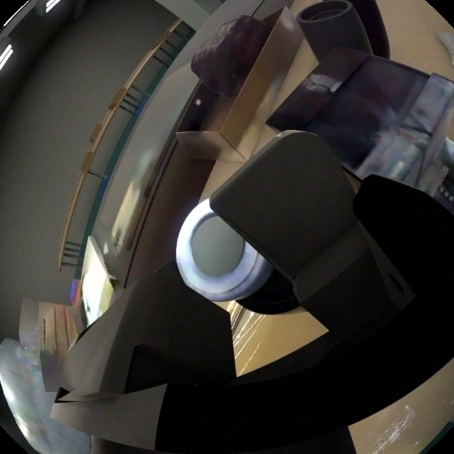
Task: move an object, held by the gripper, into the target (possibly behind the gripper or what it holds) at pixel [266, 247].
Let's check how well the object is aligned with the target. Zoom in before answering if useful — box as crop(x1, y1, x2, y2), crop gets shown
crop(180, 120, 440, 380)
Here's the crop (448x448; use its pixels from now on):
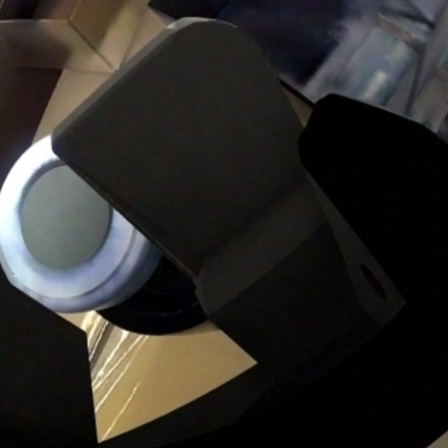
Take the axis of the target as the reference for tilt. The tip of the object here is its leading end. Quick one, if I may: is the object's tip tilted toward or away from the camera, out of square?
Away
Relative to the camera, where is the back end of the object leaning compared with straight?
Toward the camera
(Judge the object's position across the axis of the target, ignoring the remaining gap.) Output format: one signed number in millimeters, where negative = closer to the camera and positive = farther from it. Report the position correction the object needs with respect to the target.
-20.8
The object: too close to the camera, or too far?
Too far
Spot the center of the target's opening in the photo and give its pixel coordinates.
(149,219)
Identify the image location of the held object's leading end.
(84,222)
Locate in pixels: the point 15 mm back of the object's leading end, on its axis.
(60,216)
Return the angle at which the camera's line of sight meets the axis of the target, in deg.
31 deg
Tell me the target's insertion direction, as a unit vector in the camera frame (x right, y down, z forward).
[0.64, 0.25, 0.73]
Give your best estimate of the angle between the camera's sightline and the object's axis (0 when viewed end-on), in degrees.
31 deg
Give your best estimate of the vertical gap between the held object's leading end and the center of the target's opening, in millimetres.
5.9 mm
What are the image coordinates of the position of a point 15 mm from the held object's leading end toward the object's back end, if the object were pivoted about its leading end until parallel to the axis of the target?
(54,214)
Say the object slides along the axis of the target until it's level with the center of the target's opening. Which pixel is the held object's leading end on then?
(95,225)
